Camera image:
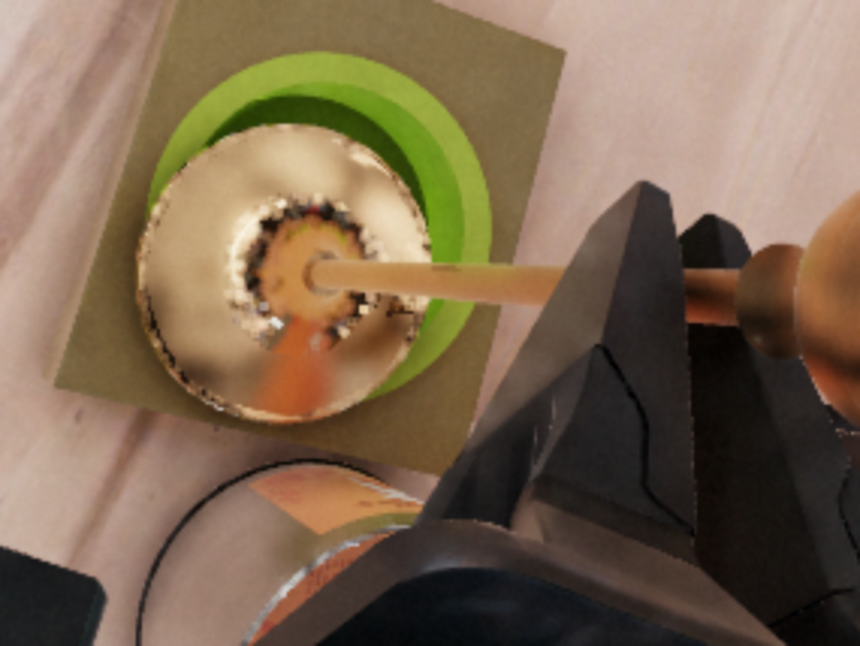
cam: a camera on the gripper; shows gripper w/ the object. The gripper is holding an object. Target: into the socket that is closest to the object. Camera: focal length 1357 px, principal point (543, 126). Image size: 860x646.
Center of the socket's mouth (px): (327, 227)
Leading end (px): (287, 271)
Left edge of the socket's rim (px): (177, 225)
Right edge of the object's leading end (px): (426, 271)
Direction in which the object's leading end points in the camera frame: [-0.42, 0.08, 0.90]
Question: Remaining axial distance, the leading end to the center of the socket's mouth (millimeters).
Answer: Can't tell exactly at this size: about 0 to 5 mm. A closer look would help.
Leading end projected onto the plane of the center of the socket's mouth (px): (285, 271)
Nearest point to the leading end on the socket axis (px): (329, 227)
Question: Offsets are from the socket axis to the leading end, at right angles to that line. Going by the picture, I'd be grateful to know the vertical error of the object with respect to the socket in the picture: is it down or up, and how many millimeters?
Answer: Down, 10.2 mm
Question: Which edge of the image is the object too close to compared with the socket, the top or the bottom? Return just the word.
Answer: bottom
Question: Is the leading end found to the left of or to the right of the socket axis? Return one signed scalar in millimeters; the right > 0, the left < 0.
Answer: -9.7
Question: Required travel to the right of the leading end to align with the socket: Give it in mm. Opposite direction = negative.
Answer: 9.7
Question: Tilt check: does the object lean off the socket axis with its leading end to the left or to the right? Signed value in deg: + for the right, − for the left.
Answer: 0
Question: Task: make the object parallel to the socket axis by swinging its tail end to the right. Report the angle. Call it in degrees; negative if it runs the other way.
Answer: 0
